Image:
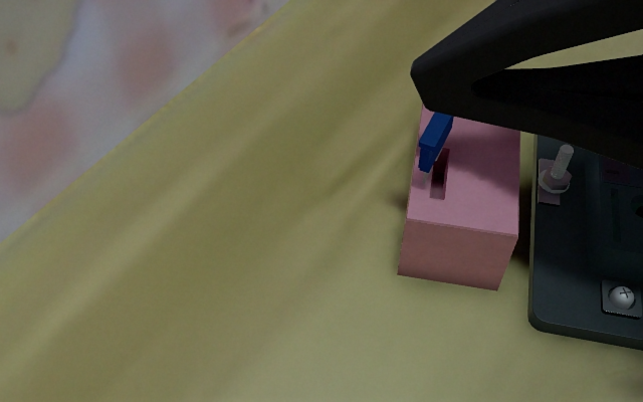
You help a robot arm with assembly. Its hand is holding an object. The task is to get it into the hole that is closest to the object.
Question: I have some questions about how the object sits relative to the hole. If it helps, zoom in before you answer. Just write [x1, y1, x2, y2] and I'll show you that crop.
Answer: [370, 120, 490, 240]
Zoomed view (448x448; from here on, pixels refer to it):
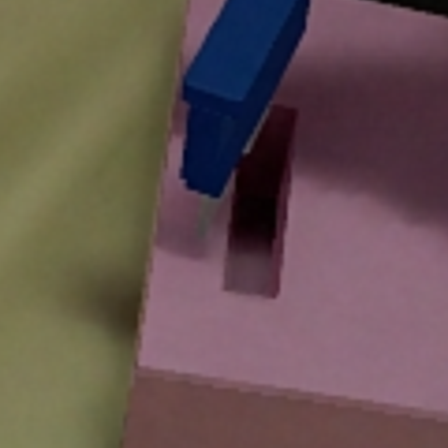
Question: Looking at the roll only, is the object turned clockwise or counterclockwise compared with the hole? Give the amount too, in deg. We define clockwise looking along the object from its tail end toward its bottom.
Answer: Clockwise, 15.5°
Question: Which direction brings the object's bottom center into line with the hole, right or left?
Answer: Right
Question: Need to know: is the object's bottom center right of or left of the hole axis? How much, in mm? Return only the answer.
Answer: Left, 2.4 mm
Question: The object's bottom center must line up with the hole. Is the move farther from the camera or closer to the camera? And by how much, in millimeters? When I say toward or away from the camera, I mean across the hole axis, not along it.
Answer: Closer, 1.7 mm
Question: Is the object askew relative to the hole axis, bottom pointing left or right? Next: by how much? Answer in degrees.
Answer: Right, 1.4°
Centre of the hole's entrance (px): (261, 196)
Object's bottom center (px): (233, 173)
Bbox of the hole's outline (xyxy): [221, 100, 298, 299]
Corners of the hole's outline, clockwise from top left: (244, 100), (298, 108), (278, 299), (221, 290)
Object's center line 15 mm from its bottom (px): (254, 33)
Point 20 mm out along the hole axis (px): (300, 8)
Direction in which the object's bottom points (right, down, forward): [0.02, 0.61, 0.79]
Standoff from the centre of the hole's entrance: 0.1 mm
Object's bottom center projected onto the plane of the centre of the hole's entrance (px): (232, 174)
